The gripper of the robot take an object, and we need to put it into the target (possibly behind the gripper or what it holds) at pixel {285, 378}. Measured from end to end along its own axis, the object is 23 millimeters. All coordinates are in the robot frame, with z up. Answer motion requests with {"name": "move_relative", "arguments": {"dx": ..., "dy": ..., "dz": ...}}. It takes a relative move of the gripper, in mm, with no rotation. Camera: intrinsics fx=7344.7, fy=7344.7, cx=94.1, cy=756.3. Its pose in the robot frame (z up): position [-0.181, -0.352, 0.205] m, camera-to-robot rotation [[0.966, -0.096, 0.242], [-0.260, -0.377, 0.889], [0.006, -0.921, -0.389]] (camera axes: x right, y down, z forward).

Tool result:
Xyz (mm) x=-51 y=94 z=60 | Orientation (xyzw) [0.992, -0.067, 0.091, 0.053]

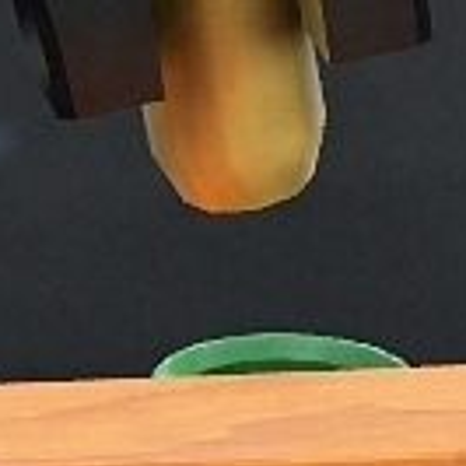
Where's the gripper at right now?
x=-51 y=94 z=60

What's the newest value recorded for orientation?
[0.992, -0.067, 0.091, 0.053]
